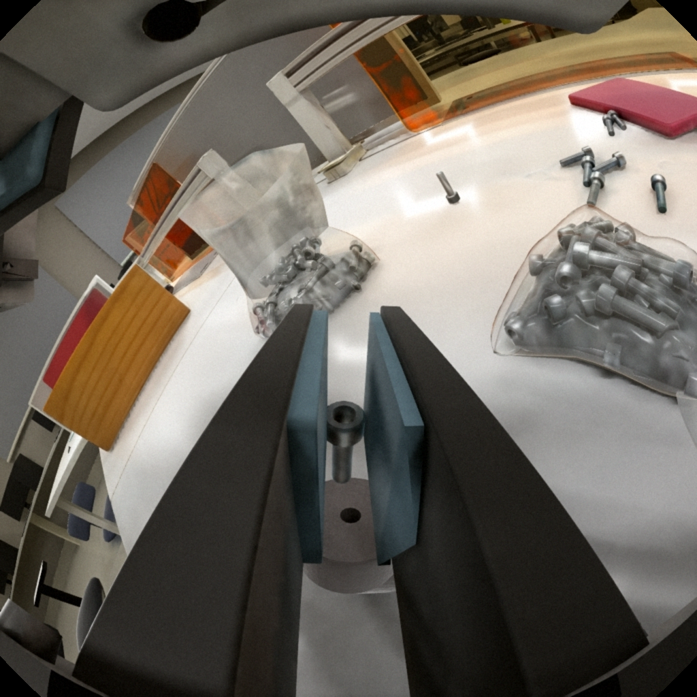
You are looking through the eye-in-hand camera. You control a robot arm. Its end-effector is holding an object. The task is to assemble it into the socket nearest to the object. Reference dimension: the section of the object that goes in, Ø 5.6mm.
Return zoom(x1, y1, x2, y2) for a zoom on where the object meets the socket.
zoom(210, 340, 430, 560)
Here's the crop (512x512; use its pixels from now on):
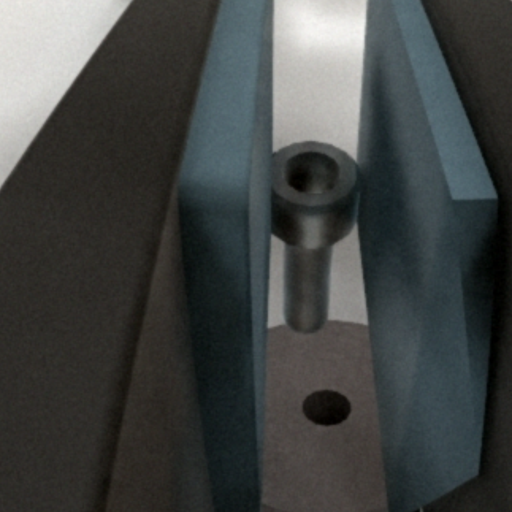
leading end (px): (305, 316)
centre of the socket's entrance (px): (326, 407)
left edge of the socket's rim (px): (301, 406)
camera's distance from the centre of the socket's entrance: 10.1 cm
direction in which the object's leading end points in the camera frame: [-0.04, 0.82, 0.58]
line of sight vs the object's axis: 32 deg
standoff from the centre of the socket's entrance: 14.2 mm
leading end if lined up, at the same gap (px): (330, 332)
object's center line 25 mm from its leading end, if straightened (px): (308, 138)
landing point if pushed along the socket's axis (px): (303, 392)

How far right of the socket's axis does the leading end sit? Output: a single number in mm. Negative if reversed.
-3.0

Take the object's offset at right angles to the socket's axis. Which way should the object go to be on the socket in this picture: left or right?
right

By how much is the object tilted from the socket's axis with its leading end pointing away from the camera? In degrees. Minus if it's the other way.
15

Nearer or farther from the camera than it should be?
farther

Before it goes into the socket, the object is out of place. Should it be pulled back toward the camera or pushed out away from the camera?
Pulled back
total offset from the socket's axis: 4.0 mm
